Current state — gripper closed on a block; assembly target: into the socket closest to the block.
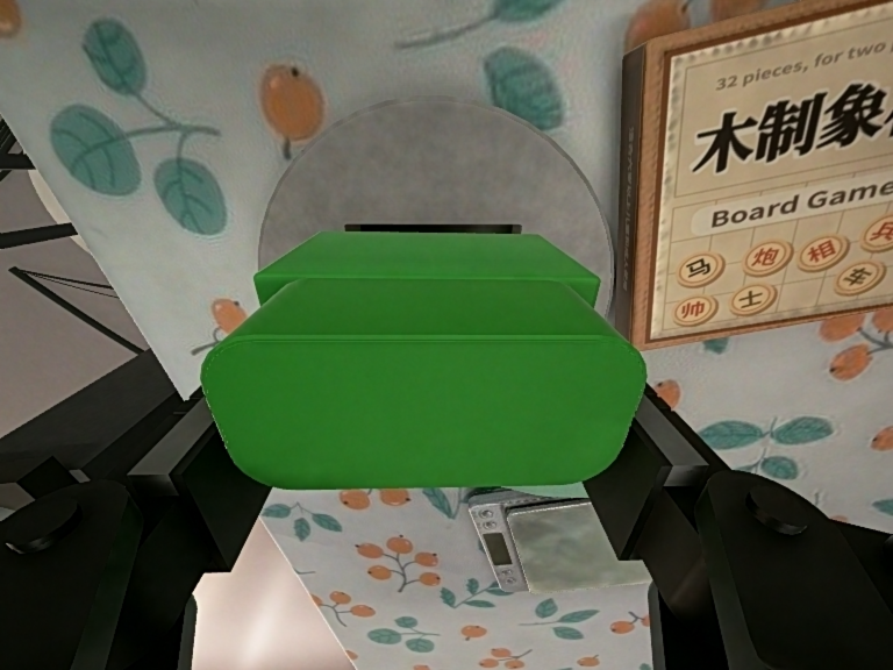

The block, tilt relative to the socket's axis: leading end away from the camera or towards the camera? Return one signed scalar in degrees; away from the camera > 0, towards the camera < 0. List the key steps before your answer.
Leading end at x=431, y=332
50 mm back along its center line: x=430, y=454
If it were straight, that would be at x=413, y=452
The difference has a component of 0.3 px away from the camera
At about 3.81 px/mm, that's 0.3 / 3.81 = 0.1 mm
Its tail end leans asin(0.1 / 50) = 0° that way
Answer: 0

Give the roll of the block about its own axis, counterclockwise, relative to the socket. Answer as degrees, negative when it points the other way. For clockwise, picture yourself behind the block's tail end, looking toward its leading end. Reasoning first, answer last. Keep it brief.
Across its leading end, its midline runs from x=333, y=332 to x=526, y=332
Matched to the socket, that would run from x=334, y=334 to x=526, y=330
So it's rolled about 1° clockwise
Answer: -1

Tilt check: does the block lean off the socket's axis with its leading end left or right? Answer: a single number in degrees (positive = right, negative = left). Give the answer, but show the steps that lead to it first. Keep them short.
Leading end at x=431, y=332
50 mm back along its center line: x=430, y=454
If it were straight, that would be at x=413, y=452
The difference has a component of 17.6 px right
At about 5.29 px/mm, that's 17.6 / 5.29 = 3.3 mm
Its tail end leans asin(3.3 / 50) = 4° that way, so its leading end points left
Answer: -4

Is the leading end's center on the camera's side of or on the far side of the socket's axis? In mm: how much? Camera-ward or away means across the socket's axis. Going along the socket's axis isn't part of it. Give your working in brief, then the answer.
Leading end at x=431, y=332, socket at x=434, y=307
Gap along the axis ≈ 29.6 mm
Pushed straight in, it lands at x=436, y=298
Its miss has a component of 8.8 px towards the camera
Scale that way ≈ 2.3 px/mm
Offset = 8.8 / 2.3 = 3.8 mm
Answer: Camera's side, 3.8 mm

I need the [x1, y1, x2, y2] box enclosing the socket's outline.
[344, 223, 522, 374]

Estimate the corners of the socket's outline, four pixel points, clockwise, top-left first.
x=344, y=223, x=522, y=224, x=507, y=374, x=364, y=372

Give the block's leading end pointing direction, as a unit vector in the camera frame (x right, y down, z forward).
[-0.04, -0.47, 0.88]
